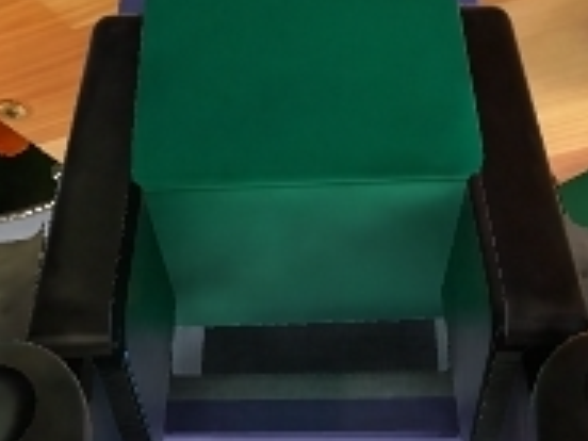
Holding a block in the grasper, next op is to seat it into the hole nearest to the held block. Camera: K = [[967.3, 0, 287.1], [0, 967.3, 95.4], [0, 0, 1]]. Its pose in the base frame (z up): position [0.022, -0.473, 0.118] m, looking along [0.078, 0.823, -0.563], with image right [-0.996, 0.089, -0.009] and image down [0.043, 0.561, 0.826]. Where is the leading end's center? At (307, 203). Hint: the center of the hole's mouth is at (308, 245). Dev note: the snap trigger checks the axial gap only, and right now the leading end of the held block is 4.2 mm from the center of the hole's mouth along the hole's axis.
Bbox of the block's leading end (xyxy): [173, 94, 451, 330]
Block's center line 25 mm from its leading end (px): (302, 70)
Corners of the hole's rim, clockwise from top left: (190, 140), (430, 131), (449, 371), (171, 375)
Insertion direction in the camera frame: [0.09, 0.56, 0.82]
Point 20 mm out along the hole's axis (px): (294, 157)
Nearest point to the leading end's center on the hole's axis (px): (306, 229)
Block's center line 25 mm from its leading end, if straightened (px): (287, 76)
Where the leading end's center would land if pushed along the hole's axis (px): (309, 220)
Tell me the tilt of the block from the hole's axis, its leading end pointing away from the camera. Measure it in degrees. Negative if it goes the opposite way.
-1.1
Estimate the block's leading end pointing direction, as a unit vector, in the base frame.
[0.06, 1.00, 0.03]
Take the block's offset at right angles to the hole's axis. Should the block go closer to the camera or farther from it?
Closer
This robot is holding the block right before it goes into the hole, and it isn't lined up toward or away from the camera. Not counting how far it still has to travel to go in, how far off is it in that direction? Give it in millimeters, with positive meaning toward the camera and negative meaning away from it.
-3.2 mm
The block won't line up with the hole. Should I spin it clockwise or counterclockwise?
Spin it 2.2° clockwise.
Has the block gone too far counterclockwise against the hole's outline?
Yes
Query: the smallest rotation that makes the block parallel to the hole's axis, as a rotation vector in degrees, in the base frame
[-2, 0, 3]
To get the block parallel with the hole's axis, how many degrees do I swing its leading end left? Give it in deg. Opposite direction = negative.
-3.4
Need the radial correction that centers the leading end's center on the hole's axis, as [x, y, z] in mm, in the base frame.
[0.1, 0.0, 3.3]
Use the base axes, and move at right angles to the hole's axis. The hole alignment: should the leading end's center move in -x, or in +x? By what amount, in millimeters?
+x, 0.1 mm
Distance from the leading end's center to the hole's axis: 3.3 mm
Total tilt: 3.5°
